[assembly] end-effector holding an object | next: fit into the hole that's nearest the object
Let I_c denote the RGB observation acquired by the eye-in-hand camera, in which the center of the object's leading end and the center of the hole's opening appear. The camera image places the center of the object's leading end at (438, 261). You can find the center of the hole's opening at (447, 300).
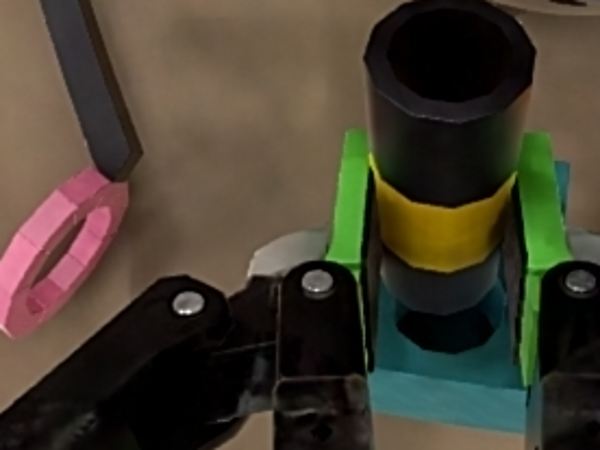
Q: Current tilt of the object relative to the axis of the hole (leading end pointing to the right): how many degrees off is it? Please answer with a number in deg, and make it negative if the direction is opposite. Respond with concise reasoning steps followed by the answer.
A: Leading end at (438, 261)
50 mm back along its center line: (446, 130)
If it were straight, that would be at (444, 128)
The difference has a component of 1.9 px to the right
At about 5.83 px/mm, that's 1.9 / 5.83 = 0.3 mm
Its tail end leans asin(0.3 / 50) = 0° that way
Answer: 0

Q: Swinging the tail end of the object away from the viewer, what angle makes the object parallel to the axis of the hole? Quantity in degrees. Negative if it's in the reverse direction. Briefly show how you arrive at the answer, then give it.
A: Leading end at (438, 261)
50 mm back along its center line: (446, 130)
If it were straight, that would be at (444, 128)
The difference has a component of 2.2 px toward the viewer
At about 4.62 px/mm, that's 2.2 / 4.62 = 0.5 mm
Its tail end leans asin(0.5 / 50) = 1° that way, so its leading end points away from the viewer
Answer: 1

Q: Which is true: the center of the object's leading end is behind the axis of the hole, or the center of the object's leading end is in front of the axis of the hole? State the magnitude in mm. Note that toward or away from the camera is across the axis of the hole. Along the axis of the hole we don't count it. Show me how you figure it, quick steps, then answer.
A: Leading end at (438, 261), hole at (447, 300)
Gap along the axis ≈ 12.3 mm
Pushed straight in, it lands at (437, 285)
Its miss has a component of 14.6 px away from the viewer
Scale that way ≈ 3.78 px/mm
Offset = 14.6 / 3.78 = 3.9 mm
Answer: 3.9 mm behind

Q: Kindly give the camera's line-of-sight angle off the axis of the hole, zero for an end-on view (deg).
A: 25
